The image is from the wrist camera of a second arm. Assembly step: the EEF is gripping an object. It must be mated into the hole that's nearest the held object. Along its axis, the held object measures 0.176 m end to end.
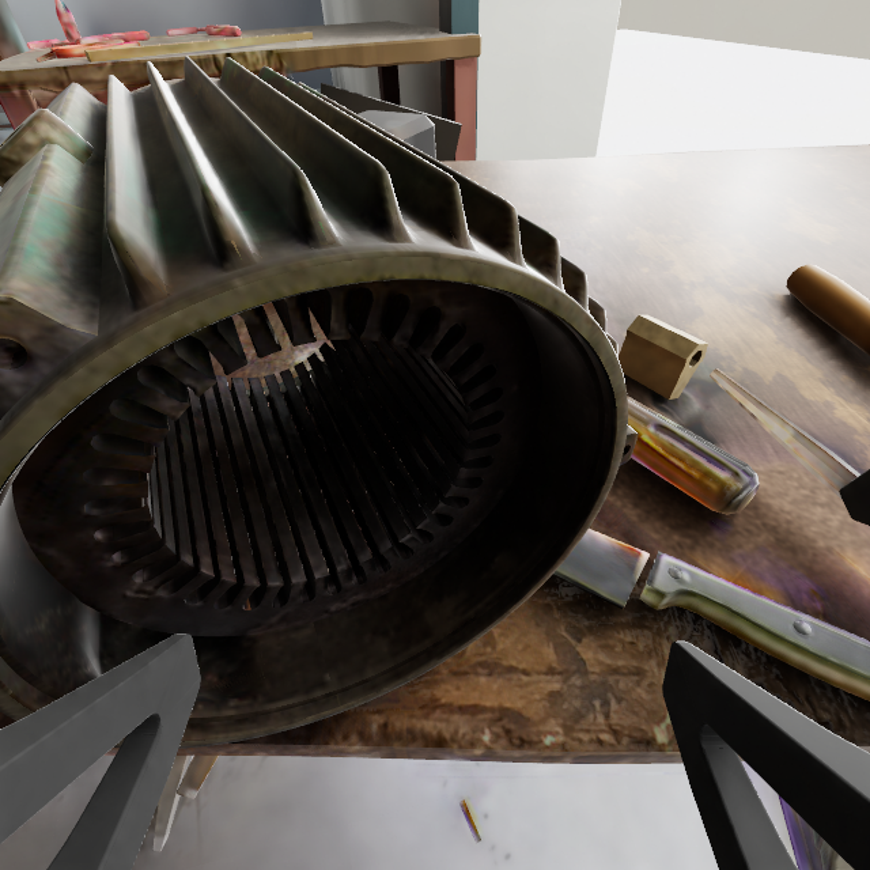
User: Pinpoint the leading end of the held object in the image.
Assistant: [714, 372]

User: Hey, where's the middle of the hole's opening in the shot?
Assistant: [695, 358]

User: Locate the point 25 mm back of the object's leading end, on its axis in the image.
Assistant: [747, 400]

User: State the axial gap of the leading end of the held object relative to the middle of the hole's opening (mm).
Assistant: 16.9

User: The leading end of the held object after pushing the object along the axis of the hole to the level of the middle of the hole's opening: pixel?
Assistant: [688, 359]

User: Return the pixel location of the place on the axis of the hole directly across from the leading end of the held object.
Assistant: [721, 372]

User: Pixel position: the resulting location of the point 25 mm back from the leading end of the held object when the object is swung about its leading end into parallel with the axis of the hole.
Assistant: [756, 394]

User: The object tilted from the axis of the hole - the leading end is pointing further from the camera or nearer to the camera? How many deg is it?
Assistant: 8.0° further

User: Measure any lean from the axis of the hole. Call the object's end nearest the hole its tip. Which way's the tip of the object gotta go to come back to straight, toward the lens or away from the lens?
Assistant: Toward

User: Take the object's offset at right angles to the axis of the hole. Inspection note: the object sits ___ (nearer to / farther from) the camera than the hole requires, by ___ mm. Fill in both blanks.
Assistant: Nearer to, 9.1 mm

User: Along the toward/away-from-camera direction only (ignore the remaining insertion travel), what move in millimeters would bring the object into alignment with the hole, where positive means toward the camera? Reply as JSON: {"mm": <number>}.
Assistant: {"mm": -9.1}

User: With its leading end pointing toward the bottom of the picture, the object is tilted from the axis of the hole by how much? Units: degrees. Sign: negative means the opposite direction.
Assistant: -11.3

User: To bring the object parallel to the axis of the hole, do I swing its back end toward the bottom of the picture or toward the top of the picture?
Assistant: up
